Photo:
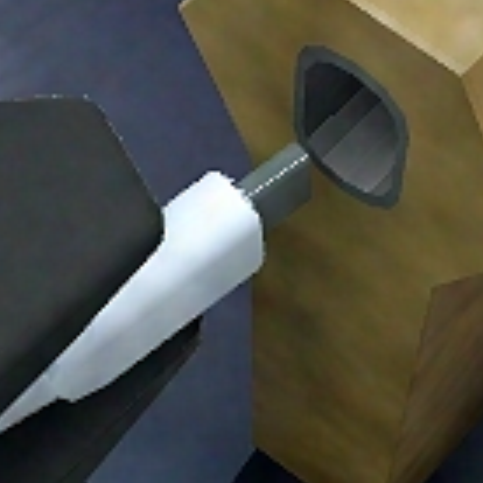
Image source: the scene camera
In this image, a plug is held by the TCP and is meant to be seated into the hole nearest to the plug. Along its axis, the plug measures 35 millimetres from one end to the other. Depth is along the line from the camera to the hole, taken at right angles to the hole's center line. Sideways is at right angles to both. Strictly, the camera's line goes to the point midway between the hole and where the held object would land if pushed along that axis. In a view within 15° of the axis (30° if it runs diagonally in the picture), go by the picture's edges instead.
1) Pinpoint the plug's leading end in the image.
[301, 171]
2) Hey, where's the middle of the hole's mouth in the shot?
[348, 130]
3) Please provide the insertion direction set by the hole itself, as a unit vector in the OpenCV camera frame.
[0.66, -0.68, 0.33]
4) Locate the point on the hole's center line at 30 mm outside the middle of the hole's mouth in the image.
[96, 382]
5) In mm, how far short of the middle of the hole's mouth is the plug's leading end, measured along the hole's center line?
2.9 mm
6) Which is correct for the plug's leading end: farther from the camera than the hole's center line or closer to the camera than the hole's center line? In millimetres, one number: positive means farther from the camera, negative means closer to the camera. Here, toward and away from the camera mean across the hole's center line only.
5.7
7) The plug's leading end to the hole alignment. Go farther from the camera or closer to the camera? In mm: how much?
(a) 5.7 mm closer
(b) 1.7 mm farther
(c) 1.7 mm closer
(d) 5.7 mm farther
a
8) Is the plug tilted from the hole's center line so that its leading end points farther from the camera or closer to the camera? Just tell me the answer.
Closer
